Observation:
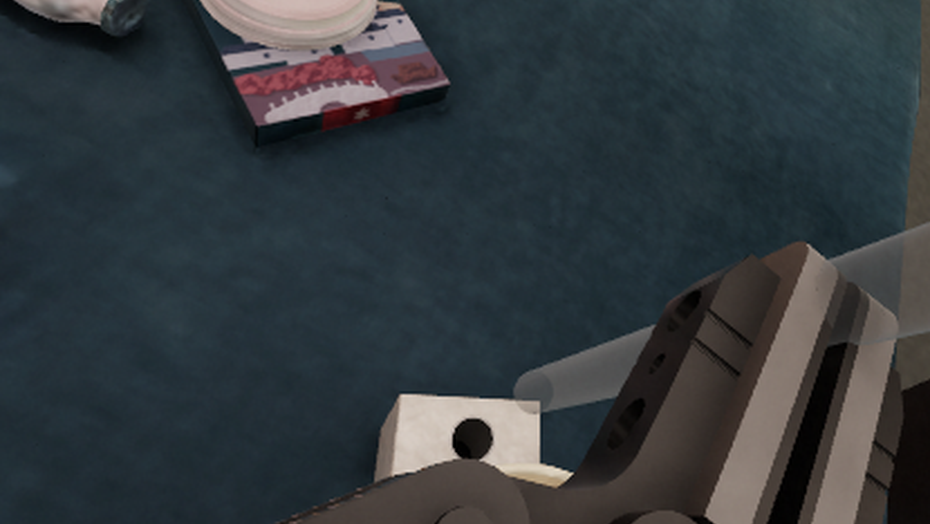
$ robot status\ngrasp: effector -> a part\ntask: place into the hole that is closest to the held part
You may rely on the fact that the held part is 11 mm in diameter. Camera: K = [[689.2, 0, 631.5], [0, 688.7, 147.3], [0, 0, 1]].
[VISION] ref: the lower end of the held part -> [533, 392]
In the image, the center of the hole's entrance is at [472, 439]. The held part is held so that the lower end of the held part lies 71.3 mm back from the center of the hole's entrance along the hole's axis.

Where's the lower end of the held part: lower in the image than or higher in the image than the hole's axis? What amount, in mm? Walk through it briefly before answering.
Leading end at [533, 392], hole at [472, 439]
Gap along the axis ≈ 71.3 mm
Pushed straight in, it lands at [470, 453]
Its miss has a component of 14.6 px toward the bottom of the picture
Scale that way ≈ 3.07 px/mm
Offset = 14.6 / 3.07 = 4.8 mm
So: lower, 4.8 mm
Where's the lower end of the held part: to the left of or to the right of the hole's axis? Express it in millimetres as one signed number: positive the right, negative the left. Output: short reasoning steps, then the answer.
Leading end at [533, 392], hole at [472, 439]
Gap along the axis ≈ 71.3 mm
Pushed straight in, it lands at [470, 453]
Its miss has a component of 0.3 px to the left
Scale that way ≈ 2.86 px/mm
Offset = 0.3 / 2.86 = 0.1 mm
So: -0.1
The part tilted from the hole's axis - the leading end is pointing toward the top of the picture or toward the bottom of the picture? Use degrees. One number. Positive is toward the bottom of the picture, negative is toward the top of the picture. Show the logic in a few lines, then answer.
Leading end at [533, 392]
50 mm back along its center line: [609, 370]
If it were straight, that would be at [604, 323]
The difference has a component of 43.5 px toward the bottom of the picture
At about 4.51 px/mm, that's 43.5 / 4.51 = 9.6 mm
Its back end leans asin(9.6 / 50) = 11° that way, so its leading end points toward the top of the picture
So: -11
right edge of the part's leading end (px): [552, 394]
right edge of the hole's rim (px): [492, 441]
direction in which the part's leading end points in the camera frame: [-0.44, 0.38, 0.81]
